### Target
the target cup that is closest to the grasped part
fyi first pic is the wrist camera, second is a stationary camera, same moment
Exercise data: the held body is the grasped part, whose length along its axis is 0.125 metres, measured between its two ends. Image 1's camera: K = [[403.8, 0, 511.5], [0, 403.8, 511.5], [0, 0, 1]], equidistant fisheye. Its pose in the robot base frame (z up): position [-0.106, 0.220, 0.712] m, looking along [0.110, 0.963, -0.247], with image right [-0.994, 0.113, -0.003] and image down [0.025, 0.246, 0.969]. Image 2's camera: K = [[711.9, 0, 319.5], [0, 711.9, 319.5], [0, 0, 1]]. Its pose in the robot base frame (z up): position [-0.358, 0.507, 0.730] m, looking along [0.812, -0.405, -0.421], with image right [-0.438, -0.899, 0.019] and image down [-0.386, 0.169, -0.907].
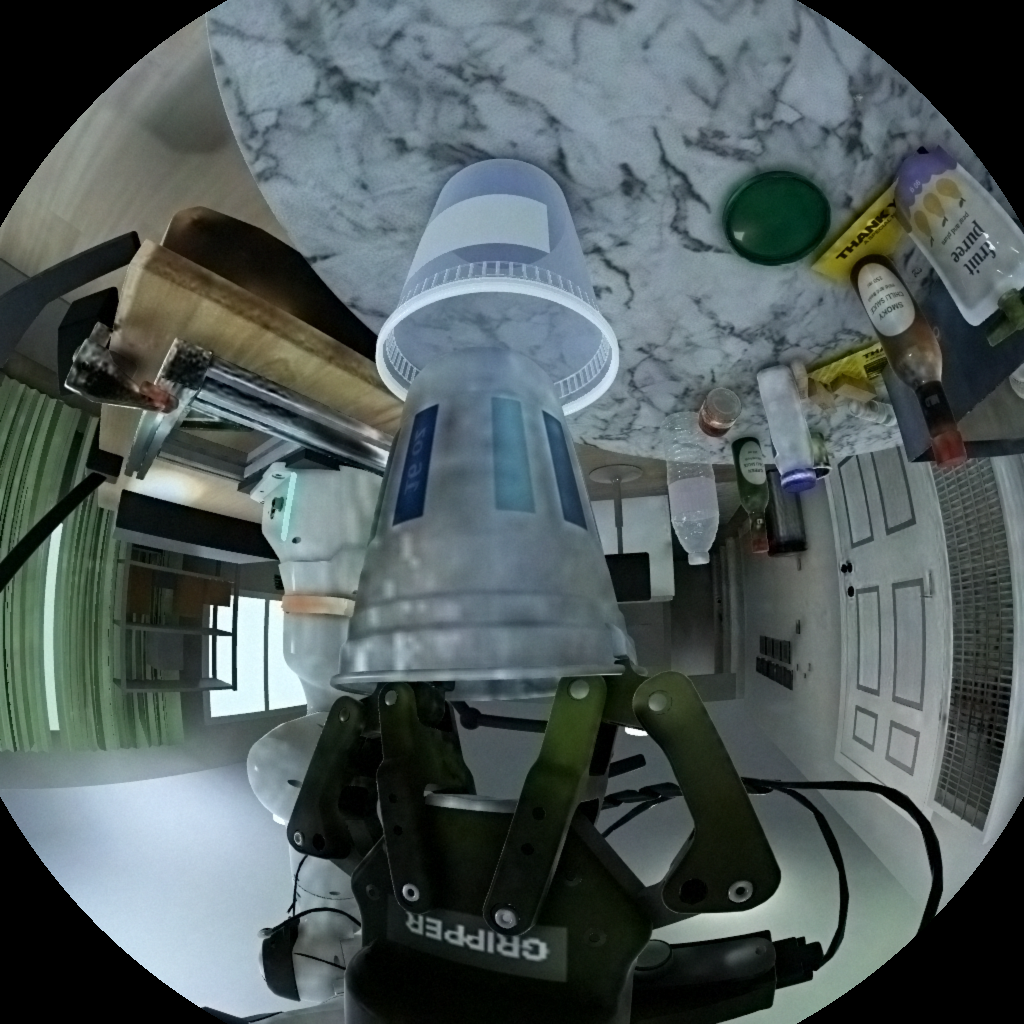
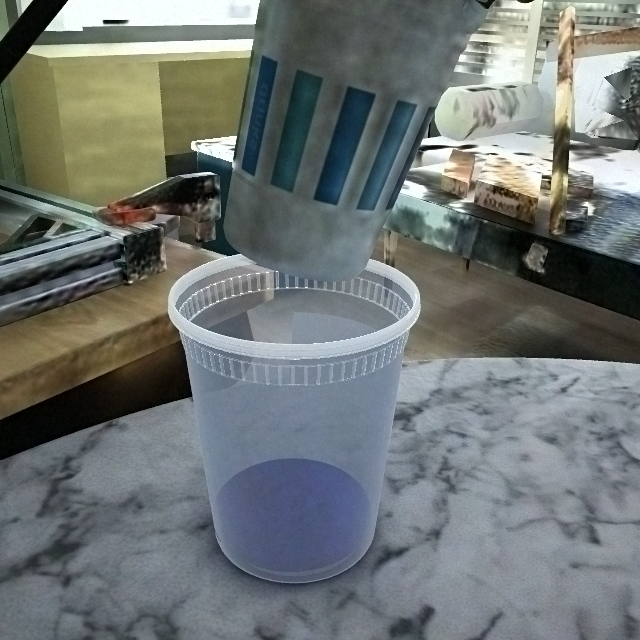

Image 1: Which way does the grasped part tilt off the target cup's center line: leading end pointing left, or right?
Left
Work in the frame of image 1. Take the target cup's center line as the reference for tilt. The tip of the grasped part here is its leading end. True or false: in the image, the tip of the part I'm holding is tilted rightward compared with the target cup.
False
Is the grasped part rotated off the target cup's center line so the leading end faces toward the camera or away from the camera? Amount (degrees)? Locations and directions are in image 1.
16° away
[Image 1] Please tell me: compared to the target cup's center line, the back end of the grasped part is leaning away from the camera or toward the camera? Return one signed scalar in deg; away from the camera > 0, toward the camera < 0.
-16
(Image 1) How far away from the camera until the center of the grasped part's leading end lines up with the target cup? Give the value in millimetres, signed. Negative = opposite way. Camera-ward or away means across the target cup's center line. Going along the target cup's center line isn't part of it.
0.3
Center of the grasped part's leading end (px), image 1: [483, 401]
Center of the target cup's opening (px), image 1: [496, 373]
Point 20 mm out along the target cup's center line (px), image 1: [495, 409]
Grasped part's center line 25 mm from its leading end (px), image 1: [483, 442]
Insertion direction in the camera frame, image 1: [0.00, -0.97, 0.25]
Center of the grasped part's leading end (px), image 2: [292, 253]
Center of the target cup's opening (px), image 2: [294, 290]
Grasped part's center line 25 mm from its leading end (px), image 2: [307, 202]
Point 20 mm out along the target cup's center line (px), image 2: [294, 249]
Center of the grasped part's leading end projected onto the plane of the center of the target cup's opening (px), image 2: [292, 285]
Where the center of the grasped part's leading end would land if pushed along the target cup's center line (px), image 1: [484, 372]
